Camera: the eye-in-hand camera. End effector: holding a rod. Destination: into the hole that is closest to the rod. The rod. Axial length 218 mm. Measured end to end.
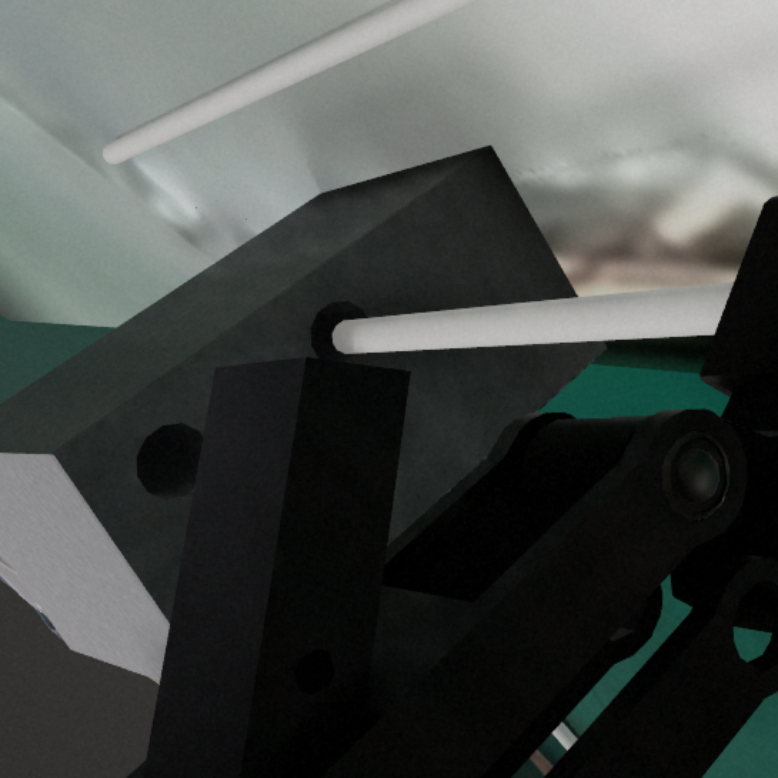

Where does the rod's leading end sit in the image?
[346, 336]
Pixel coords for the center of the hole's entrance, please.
[341, 334]
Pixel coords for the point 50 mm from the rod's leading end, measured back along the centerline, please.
[529, 323]
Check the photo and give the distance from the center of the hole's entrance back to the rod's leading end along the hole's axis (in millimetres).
2 mm
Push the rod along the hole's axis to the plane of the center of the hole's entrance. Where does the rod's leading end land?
[340, 337]
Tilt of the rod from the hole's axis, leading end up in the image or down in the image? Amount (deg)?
Up, 1°
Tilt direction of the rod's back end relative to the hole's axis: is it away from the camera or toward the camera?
Toward
